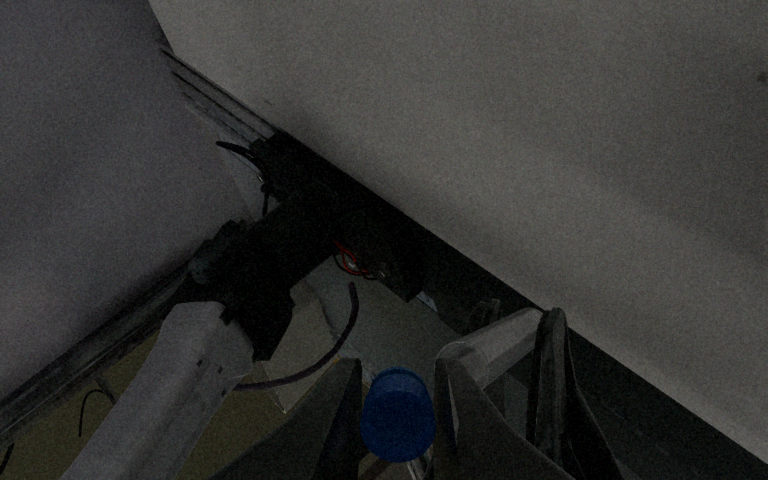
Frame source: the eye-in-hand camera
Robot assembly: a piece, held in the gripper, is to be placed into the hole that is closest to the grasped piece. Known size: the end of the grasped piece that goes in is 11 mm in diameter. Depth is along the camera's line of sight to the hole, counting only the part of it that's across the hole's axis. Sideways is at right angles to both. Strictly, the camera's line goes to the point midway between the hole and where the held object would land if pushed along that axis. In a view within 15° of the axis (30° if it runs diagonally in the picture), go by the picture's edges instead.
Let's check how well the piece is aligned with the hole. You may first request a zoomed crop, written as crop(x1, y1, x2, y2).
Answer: crop(270, 240, 510, 480)
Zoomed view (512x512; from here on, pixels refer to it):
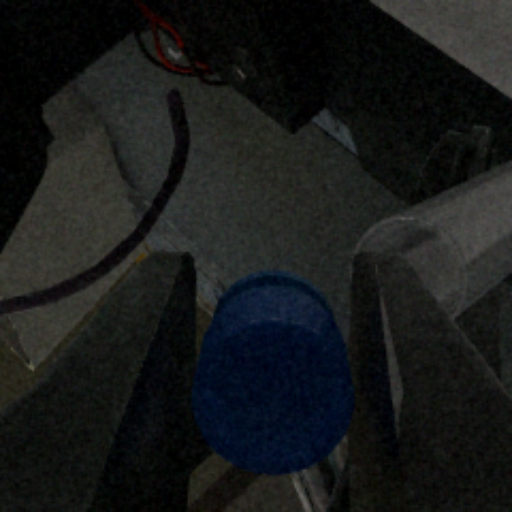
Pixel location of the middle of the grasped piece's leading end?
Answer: (273, 323)
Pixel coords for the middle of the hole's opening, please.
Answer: (408, 276)
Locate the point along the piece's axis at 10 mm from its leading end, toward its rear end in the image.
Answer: (273, 366)
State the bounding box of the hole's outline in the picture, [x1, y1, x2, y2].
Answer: [354, 219, 464, 332]
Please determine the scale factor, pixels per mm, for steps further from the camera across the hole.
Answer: 9.5
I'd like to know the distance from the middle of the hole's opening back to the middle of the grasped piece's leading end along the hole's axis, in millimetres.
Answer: 20
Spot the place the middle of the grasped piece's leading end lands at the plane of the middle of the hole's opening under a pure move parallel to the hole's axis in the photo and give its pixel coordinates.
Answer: (344, 283)
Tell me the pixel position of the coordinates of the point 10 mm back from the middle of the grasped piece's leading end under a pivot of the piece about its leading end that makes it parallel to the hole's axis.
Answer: (229, 347)
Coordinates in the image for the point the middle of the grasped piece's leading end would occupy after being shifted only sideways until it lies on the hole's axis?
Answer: (344, 315)
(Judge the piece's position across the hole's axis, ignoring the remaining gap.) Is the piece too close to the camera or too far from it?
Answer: Too far
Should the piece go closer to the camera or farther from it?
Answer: Closer
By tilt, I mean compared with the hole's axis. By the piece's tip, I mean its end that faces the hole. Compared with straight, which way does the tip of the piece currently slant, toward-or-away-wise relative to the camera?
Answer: Away from the camera
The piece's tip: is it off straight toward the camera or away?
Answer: Away, by 14°.
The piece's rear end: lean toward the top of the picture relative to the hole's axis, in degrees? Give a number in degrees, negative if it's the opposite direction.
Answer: -18
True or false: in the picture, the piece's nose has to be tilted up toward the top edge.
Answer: False
